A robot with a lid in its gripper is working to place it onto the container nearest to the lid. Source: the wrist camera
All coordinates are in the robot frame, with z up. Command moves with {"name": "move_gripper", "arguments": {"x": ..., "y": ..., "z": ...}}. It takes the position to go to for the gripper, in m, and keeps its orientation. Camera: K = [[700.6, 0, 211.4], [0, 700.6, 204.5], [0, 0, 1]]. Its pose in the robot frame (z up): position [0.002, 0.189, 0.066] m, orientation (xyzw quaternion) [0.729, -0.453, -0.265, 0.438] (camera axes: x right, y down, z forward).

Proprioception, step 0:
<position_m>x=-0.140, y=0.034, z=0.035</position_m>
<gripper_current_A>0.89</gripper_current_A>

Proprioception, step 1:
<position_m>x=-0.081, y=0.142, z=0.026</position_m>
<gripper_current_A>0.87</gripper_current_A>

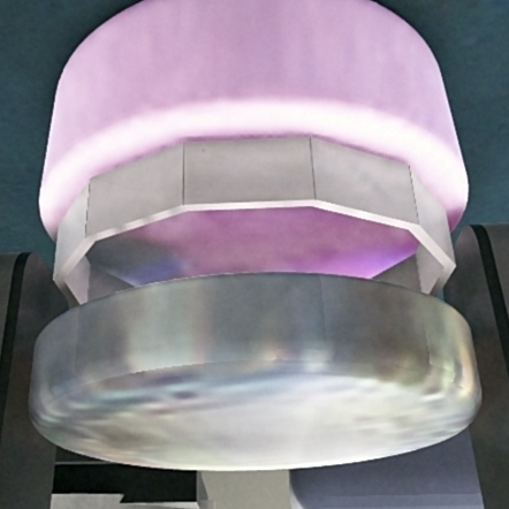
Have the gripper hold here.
{"name": "move_gripper", "arguments": {"x": -0.081, "y": 0.142, "z": 0.026}}
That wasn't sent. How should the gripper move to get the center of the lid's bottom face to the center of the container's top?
{"name": "move_gripper", "arguments": {"x": -0.075, "y": 0.145, "z": 0.019}}
